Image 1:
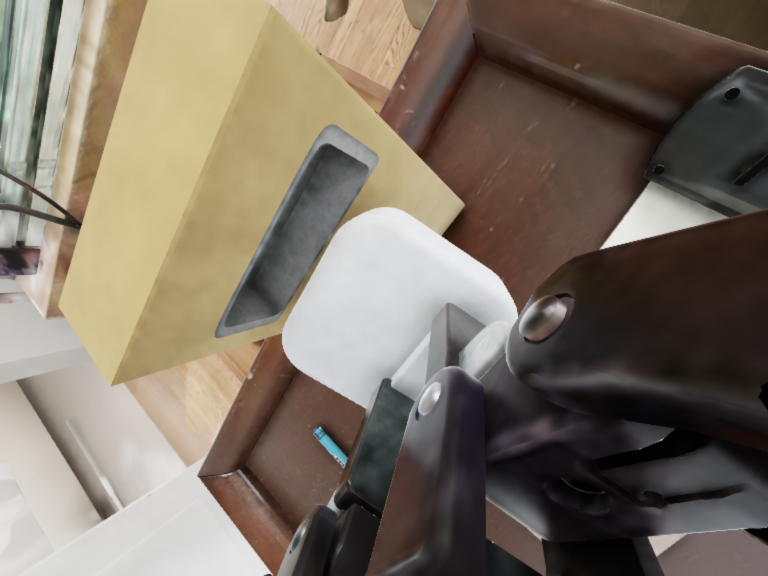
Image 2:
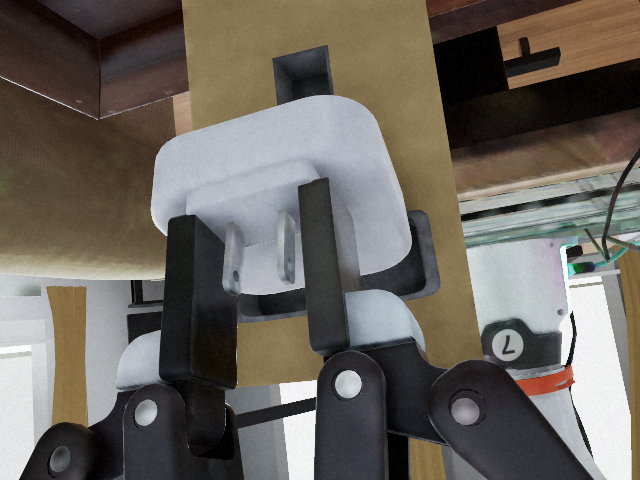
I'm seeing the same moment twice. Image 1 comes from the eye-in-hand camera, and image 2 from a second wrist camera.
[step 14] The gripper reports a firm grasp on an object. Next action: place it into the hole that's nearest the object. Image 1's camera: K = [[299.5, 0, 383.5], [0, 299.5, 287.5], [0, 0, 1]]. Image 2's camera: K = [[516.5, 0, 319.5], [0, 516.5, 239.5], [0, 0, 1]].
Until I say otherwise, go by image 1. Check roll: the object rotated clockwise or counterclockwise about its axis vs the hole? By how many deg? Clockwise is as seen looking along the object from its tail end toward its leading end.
Counterclockwise, 2 deg
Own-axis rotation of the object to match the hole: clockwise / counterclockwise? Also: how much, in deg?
Clockwise, 2 deg
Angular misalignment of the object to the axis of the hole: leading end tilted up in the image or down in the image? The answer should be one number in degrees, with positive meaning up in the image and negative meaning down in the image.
-11
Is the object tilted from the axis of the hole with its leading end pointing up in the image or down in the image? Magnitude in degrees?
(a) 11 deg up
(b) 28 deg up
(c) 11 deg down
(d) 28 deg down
c
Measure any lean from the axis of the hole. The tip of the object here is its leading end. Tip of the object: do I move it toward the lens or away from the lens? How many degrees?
Away from the lens, 16°
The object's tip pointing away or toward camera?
toward
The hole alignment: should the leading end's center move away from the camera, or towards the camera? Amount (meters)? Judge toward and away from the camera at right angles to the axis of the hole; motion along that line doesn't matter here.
Towards, 0.0038 m
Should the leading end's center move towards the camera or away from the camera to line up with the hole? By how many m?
Towards, 0.0038 m
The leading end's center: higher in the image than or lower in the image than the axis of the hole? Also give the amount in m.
Lower, 0.0002 m
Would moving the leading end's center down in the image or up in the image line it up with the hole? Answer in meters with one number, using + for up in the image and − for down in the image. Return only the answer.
0.0002
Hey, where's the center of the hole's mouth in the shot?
(294, 248)
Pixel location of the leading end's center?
(318, 272)
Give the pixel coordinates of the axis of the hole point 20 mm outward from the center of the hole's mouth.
(337, 289)
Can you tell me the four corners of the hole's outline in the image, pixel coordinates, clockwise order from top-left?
(322, 137), (371, 168), (278, 315), (216, 330)
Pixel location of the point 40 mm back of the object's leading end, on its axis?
(422, 341)
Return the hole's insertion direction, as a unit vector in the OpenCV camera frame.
[-0.71, -0.65, 0.26]
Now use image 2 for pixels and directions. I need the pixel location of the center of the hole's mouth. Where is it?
(325, 268)
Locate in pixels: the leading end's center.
(322, 255)
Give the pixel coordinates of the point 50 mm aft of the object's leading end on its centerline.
(257, 171)
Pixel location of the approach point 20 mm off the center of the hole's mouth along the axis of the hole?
(309, 264)
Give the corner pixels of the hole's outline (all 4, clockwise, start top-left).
(233, 245), (415, 215), (427, 295), (240, 318)
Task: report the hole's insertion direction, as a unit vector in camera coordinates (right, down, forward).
[0.25, 0.12, 0.96]
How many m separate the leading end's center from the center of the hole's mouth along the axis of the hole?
0.0099 m
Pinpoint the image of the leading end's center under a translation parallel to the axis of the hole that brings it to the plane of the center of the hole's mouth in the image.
(329, 258)
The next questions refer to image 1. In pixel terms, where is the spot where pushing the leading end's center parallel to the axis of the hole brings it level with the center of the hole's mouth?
(298, 253)
